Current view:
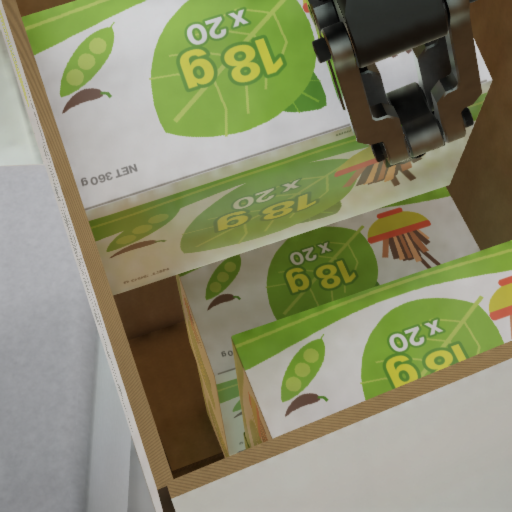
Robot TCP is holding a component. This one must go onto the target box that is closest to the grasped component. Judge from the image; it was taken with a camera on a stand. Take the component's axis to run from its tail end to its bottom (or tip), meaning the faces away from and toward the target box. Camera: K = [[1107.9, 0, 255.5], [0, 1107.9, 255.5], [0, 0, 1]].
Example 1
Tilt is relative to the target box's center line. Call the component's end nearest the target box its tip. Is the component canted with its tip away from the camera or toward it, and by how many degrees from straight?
Tip away from the camera, 15°
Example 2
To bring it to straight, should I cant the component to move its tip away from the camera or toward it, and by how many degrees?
Tip toward the camera, 15°
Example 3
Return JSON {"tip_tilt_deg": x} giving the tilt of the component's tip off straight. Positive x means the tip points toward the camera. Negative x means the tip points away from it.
{"tip_tilt_deg": -15}
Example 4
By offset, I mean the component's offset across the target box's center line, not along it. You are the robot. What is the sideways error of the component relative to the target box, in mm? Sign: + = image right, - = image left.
-32.3 mm
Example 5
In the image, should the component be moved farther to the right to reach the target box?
Yes
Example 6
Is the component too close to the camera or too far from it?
Too close
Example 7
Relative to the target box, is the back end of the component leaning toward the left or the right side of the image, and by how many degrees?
Toward the right side, 2 degrees
